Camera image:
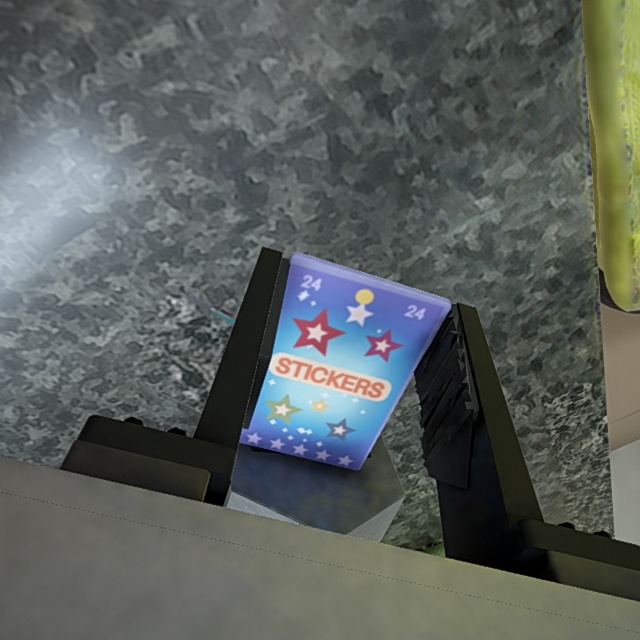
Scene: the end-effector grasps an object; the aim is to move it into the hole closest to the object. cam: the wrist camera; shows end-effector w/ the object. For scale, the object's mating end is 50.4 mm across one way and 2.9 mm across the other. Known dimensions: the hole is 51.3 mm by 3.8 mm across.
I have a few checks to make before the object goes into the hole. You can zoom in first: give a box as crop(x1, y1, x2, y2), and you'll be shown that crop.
crop(100, 220, 450, 570)
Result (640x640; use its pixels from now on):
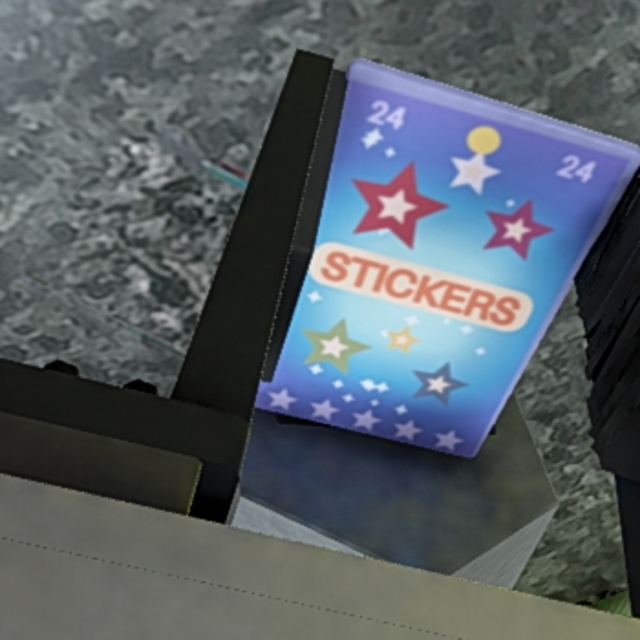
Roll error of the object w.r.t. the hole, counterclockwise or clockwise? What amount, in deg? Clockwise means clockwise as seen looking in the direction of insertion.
clockwise, 14.6 deg
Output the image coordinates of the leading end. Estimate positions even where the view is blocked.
[363, 430]
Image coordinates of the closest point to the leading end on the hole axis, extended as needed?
[392, 418]
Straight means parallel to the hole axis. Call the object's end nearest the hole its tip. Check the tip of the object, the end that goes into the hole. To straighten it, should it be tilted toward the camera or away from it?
Toward the camera
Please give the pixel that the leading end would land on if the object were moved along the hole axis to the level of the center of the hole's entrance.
[361, 435]
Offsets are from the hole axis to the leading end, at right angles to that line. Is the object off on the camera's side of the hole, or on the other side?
the camera's side
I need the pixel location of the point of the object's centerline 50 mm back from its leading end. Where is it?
[434, 260]
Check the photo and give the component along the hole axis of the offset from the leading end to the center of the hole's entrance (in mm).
1.6 mm
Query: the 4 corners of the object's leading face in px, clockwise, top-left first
[256, 399], [468, 450], [468, 461], [254, 409]
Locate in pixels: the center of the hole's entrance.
[390, 423]
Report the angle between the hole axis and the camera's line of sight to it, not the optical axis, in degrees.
47.4 deg
